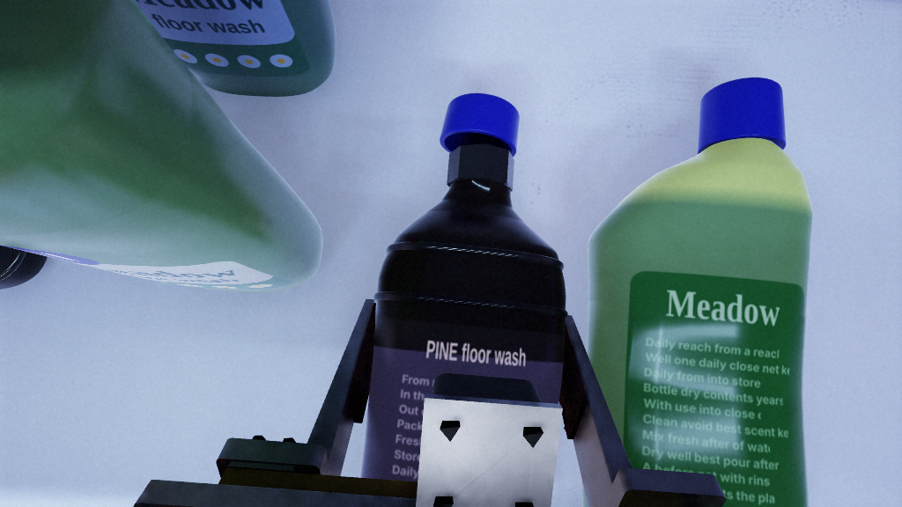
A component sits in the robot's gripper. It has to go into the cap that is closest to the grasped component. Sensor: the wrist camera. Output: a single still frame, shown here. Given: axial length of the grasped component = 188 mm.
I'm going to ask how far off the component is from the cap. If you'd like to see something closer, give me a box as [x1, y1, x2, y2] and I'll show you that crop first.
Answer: [330, 60, 660, 390]
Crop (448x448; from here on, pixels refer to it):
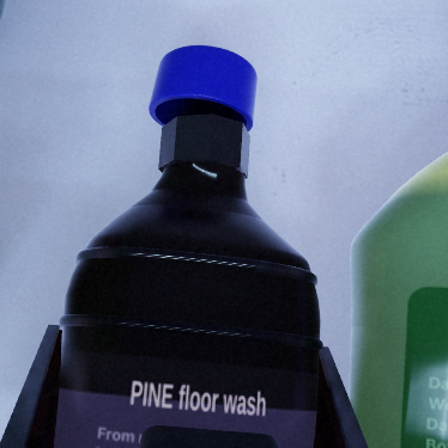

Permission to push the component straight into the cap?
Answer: Not yet. Swing the component's back end 4° to the left, pivoting on its leading end. Move the component 2.4 mm to the left. Then slide it straight in.
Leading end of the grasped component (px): (206, 131)
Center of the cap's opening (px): (200, 119)
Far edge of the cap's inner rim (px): (197, 136)
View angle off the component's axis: 68°
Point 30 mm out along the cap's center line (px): (184, 211)
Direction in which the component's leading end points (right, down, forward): [0.09, -0.98, 0.17]
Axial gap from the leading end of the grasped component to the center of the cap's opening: 3.8 mm
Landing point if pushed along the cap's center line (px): (208, 120)
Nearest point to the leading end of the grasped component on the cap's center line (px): (198, 130)
